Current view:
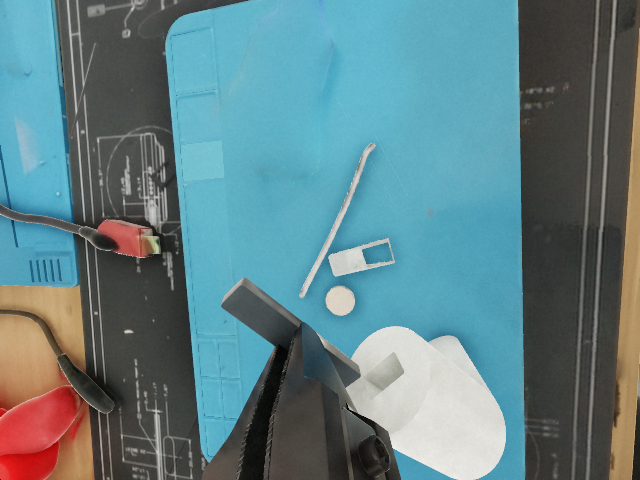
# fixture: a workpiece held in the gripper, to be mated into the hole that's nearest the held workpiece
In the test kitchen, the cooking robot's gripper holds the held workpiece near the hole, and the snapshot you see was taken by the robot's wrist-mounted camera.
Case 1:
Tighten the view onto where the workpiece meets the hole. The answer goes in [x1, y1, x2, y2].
[200, 250, 430, 480]
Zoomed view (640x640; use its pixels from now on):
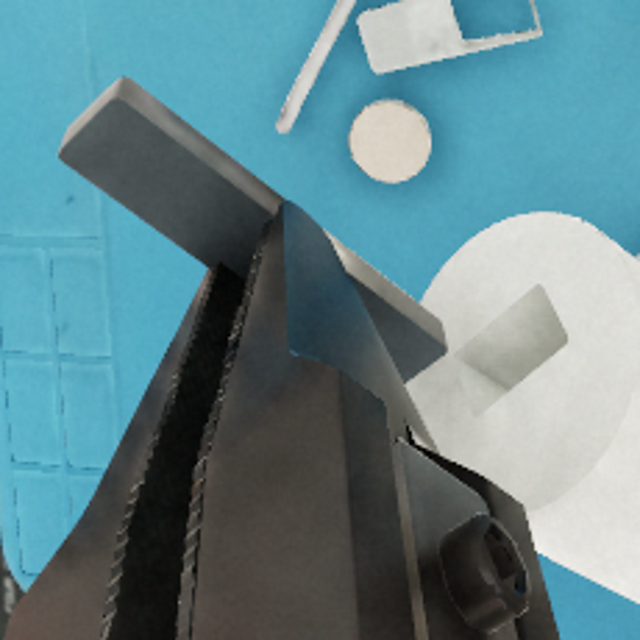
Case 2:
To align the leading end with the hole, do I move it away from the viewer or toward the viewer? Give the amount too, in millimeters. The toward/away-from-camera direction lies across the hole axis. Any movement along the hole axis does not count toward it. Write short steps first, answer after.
Leading end at (417, 360), hole at (508, 348)
Gap along the axis ≈ 7.4 mm
Pushed straight in, it lands at (457, 385)
Its miss has a component of 30.1 px away from the viewer
Scale that way ≈ 6.38 px/mm
Offset = 30.1 / 6.38 = 4.7 mm
Answer: 4.7 mm toward
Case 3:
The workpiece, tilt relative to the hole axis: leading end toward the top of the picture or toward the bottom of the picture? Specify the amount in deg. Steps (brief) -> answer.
Leading end at (417, 360)
30 mm back along its center line: (231, 222)
If it were straight, that would be at (223, 245)
The difference has a component of 22.8 px toward the top of the picture
At about 10.06 px/mm, that's 22.8 / 10.06 = 2.3 mm
Its back end leans asin(2.3 / 30) = 4° that way, so its leading end points toward the bottom of the picture
Answer: 4 deg down
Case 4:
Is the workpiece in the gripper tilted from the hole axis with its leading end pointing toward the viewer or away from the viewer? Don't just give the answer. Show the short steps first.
Leading end at (417, 360)
30 mm back along its center line: (231, 222)
If it were straight, that would be at (223, 245)
The difference has a component of 6.8 px away from the viewer
At about 4.46 px/mm, that's 6.8 / 4.46 = 1.5 mm
Its back end leans asin(1.5 / 30) = 3° that way, so its leading end points toward the viewer
Answer: toward
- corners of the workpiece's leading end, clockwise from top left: (382, 368), (447, 322), (453, 352), (386, 399)
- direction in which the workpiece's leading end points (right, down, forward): [0.69, 0.64, 0.33]
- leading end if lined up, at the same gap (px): (468, 322)
